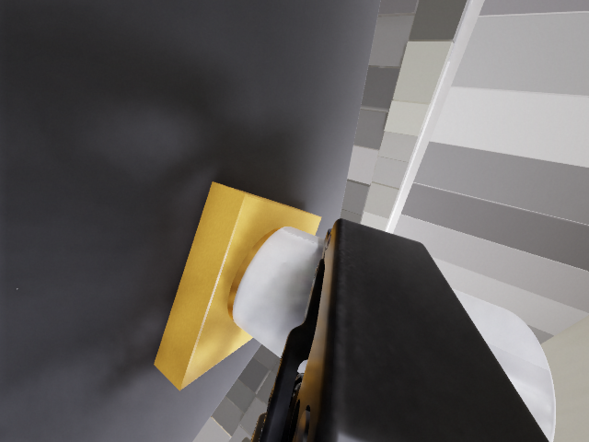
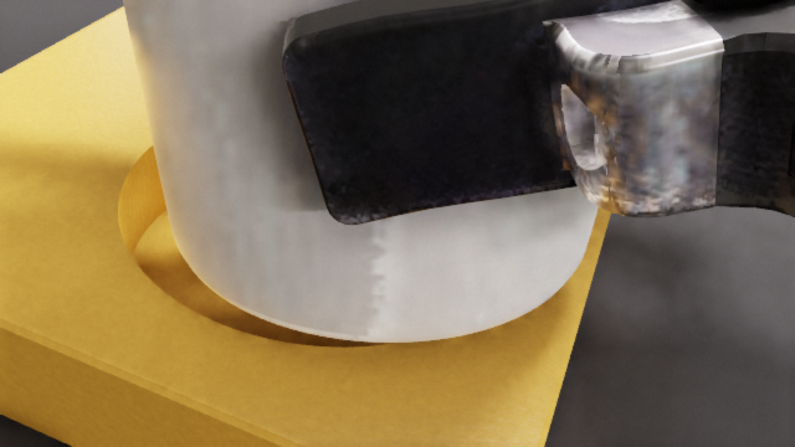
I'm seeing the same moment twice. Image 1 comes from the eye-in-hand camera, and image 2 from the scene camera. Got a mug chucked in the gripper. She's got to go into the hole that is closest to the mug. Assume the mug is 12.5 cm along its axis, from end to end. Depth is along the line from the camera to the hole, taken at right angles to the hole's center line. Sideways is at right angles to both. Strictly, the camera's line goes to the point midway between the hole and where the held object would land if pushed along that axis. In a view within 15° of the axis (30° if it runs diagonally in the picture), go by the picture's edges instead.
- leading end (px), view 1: (266, 272)
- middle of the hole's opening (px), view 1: (266, 274)
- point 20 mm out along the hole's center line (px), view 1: (288, 286)
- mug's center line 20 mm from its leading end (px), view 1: (292, 286)
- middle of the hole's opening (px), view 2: (326, 202)
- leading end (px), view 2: (380, 216)
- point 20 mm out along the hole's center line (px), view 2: (335, 112)
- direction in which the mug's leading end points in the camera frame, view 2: [-0.04, 0.83, 0.56]
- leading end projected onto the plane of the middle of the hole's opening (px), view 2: (376, 242)
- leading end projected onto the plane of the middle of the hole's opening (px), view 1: (259, 268)
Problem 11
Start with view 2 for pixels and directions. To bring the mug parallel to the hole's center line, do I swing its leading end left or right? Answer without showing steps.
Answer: left
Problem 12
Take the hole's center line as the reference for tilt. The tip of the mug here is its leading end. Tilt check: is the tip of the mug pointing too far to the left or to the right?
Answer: right
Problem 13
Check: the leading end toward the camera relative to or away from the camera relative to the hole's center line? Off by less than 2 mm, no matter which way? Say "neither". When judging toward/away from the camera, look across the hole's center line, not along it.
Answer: toward
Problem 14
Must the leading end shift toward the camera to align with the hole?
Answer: no
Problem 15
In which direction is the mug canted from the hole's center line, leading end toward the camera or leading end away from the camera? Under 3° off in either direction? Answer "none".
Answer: toward
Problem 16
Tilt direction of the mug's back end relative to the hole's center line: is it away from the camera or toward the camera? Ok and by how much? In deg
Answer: 4.8° away
